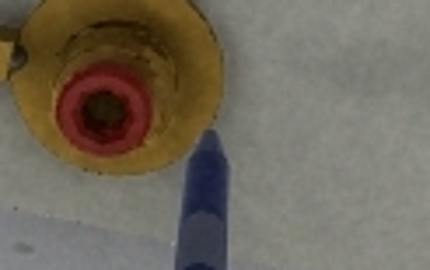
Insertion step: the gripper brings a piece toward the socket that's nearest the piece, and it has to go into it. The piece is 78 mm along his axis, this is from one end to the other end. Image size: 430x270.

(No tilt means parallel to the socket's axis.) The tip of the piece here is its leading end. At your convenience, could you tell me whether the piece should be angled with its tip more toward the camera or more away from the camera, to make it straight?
Away
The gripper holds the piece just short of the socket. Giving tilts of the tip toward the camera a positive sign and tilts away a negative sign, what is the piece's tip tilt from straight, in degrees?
+6°
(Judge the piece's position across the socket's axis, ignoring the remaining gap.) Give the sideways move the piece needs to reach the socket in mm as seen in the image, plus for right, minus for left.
-20.0 mm
